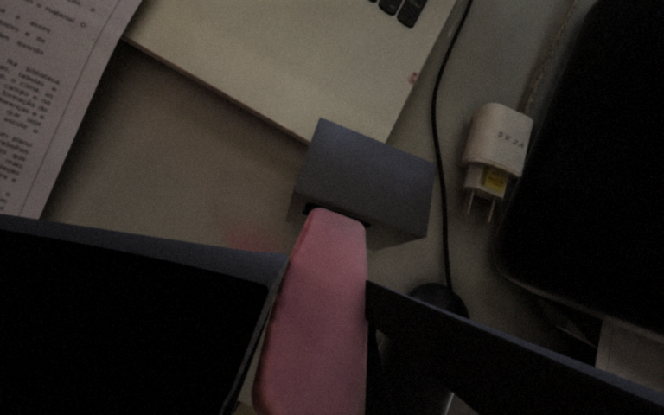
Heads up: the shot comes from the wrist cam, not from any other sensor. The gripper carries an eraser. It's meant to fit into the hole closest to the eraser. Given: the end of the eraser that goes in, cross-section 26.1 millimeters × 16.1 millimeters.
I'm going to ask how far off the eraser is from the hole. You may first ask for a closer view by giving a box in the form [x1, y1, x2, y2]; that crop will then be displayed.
[190, 105, 500, 415]
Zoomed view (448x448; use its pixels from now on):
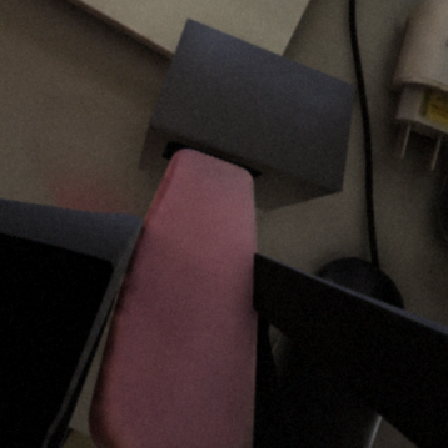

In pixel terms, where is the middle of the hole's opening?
(209, 164)

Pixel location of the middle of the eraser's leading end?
(206, 172)

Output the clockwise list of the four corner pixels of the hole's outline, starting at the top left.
(169, 139), (265, 172), (242, 184), (160, 157)

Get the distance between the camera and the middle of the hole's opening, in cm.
10.3 cm

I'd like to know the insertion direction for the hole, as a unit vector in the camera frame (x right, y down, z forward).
[0.26, -0.90, 0.34]

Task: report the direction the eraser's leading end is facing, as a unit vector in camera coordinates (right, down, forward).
[0.13, -0.69, 0.71]

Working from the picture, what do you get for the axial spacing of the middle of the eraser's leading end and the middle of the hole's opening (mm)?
4.8 mm

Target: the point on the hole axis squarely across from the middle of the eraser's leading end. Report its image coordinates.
(205, 179)

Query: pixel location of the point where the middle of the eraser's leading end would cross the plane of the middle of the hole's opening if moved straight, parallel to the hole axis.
(211, 156)

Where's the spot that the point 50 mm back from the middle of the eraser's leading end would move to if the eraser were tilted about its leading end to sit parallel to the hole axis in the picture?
(149, 374)

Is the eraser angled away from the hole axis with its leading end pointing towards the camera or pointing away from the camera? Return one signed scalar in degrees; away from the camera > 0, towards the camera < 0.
25

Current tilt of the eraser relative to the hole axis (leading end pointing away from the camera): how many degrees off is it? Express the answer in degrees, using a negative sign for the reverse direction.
25

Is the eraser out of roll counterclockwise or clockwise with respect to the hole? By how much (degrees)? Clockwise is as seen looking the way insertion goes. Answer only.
clockwise, 1°

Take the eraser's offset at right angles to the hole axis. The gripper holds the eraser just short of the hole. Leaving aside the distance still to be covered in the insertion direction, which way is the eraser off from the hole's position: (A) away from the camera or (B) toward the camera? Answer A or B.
B

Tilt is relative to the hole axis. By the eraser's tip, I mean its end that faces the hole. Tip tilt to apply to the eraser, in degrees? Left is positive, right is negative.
-5°

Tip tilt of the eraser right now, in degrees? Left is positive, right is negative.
+5°

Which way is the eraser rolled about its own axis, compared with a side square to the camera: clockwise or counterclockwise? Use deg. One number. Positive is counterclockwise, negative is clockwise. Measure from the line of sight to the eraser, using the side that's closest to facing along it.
-14
